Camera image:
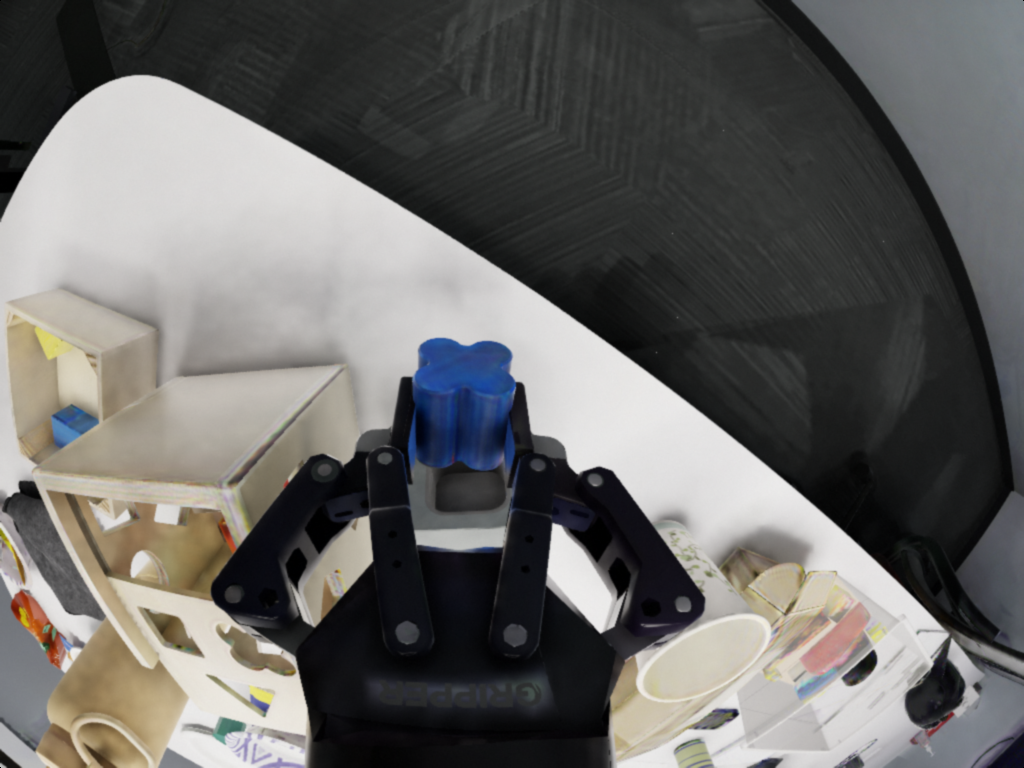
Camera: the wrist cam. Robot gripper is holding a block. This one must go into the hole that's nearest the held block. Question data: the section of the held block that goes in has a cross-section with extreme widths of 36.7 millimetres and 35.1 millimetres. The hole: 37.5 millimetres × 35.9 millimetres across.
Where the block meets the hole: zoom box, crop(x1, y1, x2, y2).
crop(340, 320, 570, 550)
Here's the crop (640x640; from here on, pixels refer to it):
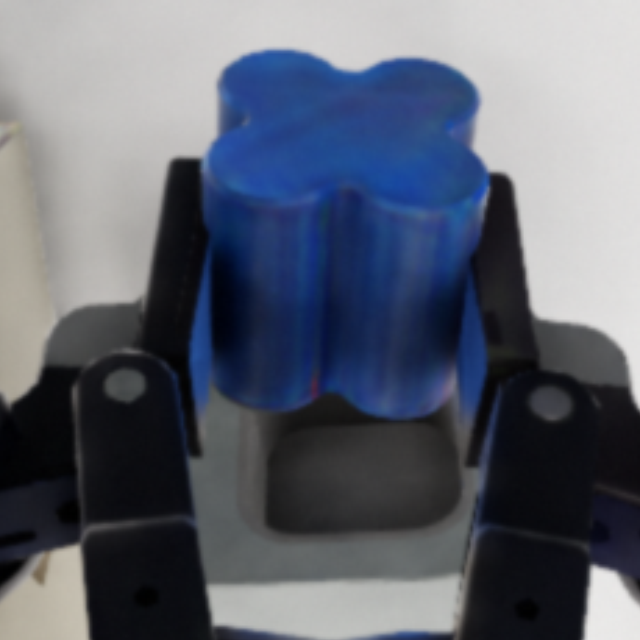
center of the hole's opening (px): (353, 444)
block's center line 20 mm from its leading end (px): (338, 234)
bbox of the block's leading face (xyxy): [202, 250, 457, 425]
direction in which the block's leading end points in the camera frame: [-0.12, 0.78, 0.61]
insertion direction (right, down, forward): [0.01, 0.71, 0.70]
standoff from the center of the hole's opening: 34.3 mm
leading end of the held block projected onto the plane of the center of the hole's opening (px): (352, 454)
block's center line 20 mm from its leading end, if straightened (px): (319, 245)

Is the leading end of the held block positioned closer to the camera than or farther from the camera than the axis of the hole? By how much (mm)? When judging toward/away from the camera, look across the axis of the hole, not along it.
2.1 mm closer

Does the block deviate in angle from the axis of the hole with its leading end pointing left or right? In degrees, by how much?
9 degrees left

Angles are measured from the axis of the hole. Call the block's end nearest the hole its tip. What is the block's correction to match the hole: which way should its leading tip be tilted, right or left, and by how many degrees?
Right, 9 degrees

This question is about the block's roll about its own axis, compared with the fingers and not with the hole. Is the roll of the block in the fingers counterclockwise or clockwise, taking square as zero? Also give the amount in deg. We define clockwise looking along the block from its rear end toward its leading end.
1 degree clockwise

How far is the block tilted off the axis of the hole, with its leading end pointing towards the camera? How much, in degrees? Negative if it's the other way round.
+5
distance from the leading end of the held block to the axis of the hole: 2.2 mm
